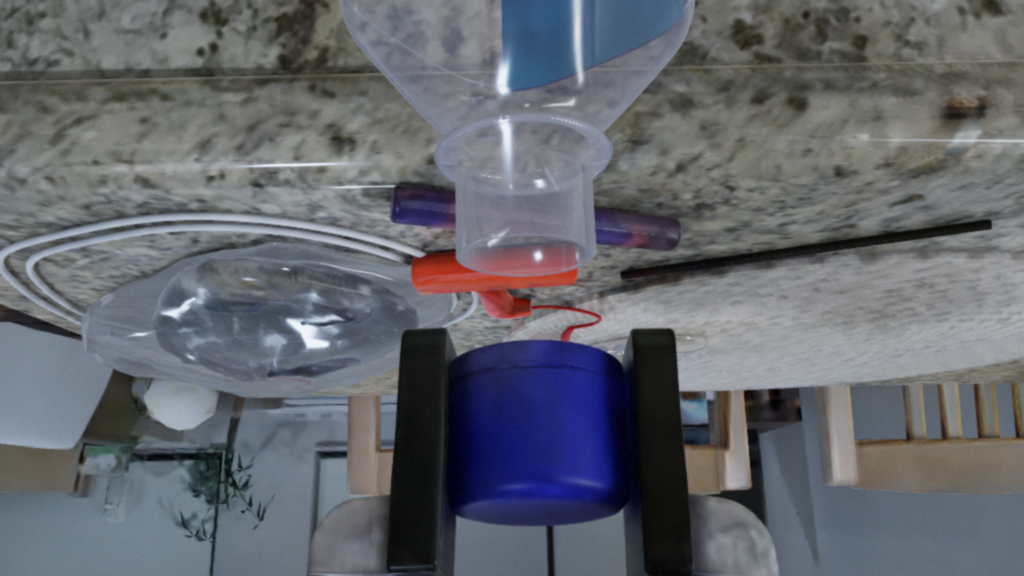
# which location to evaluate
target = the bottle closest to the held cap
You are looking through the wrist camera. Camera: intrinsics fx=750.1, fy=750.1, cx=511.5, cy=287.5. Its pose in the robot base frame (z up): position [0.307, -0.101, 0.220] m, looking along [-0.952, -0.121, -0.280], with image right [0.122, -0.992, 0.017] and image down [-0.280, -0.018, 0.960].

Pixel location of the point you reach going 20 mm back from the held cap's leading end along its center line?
[536, 491]
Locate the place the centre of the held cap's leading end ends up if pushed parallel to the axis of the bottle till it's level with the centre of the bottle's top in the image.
[530, 257]
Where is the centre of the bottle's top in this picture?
[526, 256]
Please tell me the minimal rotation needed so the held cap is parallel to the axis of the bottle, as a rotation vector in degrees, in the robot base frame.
[2, -11, 0]
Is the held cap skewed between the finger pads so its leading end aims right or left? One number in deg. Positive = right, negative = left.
-1
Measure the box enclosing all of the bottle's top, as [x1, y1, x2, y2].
[455, 231, 596, 276]
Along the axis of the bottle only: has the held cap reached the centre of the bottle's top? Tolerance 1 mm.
No
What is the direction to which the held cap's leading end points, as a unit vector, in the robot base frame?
[-0.18, -0.03, -0.98]
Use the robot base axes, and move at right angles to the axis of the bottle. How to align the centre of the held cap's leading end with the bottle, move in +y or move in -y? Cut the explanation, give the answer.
+y
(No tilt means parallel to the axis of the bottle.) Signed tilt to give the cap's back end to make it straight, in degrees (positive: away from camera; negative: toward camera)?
+11°
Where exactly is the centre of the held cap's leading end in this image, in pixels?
[533, 373]
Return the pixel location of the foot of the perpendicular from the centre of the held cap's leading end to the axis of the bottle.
[528, 373]
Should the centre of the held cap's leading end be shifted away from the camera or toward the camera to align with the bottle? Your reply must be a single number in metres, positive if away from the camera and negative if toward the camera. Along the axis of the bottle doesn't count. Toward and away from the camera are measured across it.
-0.0005
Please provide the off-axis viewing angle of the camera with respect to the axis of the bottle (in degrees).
71°
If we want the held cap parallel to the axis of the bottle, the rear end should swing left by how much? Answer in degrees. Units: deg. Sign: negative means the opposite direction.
0
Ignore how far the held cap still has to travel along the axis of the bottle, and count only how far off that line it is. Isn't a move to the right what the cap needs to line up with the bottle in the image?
No
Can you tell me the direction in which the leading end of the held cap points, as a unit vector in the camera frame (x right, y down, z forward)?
[-0.01, -0.89, 0.45]
